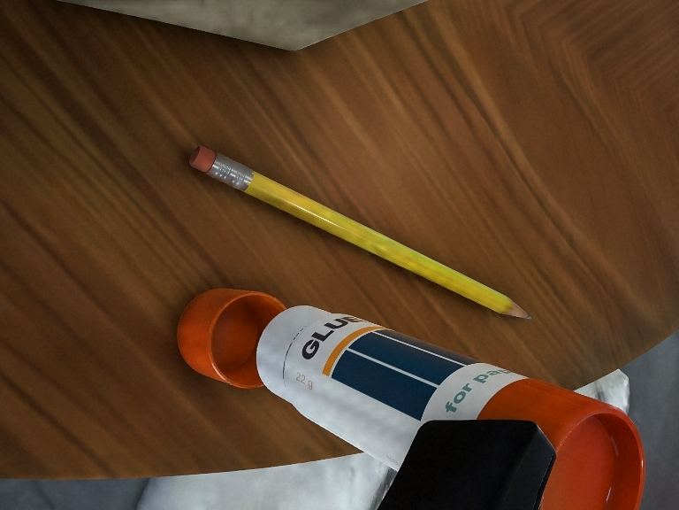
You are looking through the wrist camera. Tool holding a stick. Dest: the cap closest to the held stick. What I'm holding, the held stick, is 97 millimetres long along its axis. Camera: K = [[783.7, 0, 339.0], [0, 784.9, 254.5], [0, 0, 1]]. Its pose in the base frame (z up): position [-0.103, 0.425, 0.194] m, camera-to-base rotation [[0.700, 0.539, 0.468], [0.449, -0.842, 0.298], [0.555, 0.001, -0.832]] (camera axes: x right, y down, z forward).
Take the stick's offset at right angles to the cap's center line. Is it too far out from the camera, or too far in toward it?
Too far out from the camera, 2.0 mm.
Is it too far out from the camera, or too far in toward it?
Too far out from the camera, 2.0 mm.
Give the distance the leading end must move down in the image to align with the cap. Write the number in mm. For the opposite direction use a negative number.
-0.4
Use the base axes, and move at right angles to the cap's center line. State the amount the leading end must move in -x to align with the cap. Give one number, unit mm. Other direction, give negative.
2.1
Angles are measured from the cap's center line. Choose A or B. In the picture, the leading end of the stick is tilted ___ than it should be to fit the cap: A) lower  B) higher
B
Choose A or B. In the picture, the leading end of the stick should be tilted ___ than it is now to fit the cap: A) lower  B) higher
A
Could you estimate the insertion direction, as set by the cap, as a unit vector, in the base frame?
[0.00, 0.00, -1.00]
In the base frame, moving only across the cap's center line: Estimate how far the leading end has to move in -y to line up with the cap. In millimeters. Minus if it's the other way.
0.2
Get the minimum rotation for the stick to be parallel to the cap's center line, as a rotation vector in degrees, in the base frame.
[-5, -2, 0]
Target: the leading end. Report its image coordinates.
[293, 349]
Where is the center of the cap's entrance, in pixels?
[252, 339]
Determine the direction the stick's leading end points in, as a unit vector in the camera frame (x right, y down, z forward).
[-0.54, -0.10, 0.84]
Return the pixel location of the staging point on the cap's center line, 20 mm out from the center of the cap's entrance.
[288, 346]
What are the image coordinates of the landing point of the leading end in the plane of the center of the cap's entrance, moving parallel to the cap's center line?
[258, 342]
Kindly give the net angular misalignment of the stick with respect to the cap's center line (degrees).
5.8
